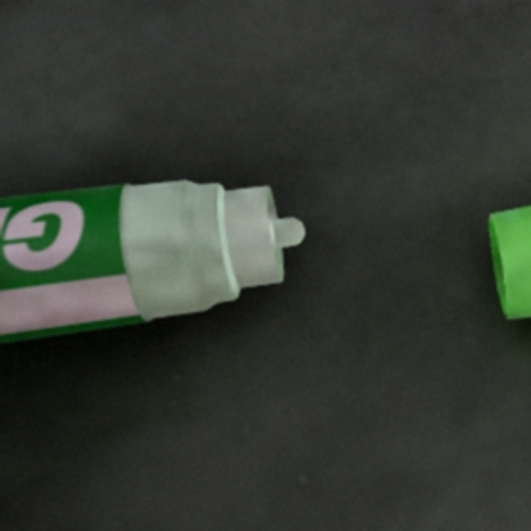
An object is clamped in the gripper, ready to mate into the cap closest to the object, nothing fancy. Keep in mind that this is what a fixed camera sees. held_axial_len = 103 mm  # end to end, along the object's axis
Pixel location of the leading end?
[305, 230]
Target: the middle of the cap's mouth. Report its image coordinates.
[498, 267]
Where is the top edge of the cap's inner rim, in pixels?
[490, 218]
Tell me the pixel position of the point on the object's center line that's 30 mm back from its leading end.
[49, 262]
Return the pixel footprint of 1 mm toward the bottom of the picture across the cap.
7.1
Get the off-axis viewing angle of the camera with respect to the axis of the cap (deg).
85 degrees
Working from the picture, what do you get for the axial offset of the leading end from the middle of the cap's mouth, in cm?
2.44 cm
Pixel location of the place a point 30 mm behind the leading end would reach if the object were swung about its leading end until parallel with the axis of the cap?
[51, 266]
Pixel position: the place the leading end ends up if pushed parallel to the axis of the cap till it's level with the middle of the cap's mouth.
[489, 203]
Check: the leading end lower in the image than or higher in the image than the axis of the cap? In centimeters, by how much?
Higher, 0.90 cm
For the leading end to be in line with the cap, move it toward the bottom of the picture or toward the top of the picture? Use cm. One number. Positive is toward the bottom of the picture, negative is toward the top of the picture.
0.90
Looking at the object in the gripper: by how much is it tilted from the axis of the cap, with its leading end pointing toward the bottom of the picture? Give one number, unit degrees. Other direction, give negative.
1
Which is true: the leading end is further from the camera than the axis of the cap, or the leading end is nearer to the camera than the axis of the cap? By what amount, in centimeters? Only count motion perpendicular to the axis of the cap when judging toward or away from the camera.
Can't tell exactly from this view: probably between 0.90 cm nearer and 0.30 cm further. A closer look or another angle would help.
